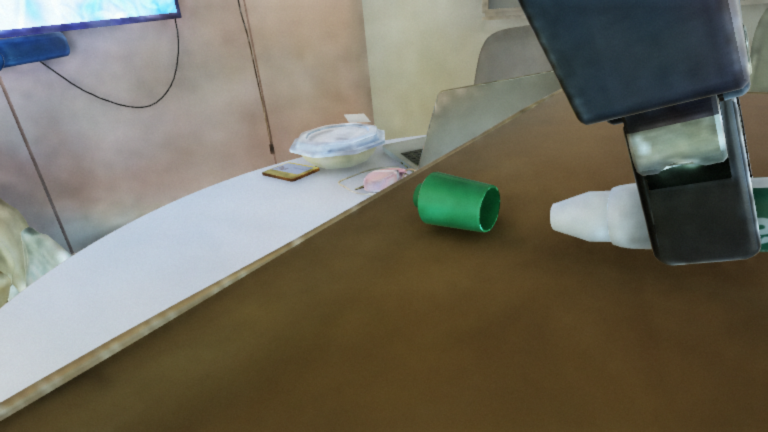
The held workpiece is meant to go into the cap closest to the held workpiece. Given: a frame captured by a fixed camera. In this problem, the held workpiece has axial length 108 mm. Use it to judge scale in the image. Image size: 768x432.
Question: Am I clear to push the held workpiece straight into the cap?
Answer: No. Swing the held workpiece's rear end 11.5 degrees toward the bottom of the picture, pivoting on its leading end. Shift the held workpiece 1 mm toward the bottom of the picture and 4 mm to the far side. Then push it straight in.
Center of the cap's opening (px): (489, 209)
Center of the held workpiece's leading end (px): (554, 216)
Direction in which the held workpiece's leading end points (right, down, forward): [-0.79, 0.01, 0.61]
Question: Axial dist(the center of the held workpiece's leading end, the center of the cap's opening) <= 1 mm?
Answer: No
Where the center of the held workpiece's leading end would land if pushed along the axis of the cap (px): (486, 203)
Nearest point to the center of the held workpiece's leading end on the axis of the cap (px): (556, 222)
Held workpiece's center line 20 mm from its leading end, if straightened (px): (626, 230)
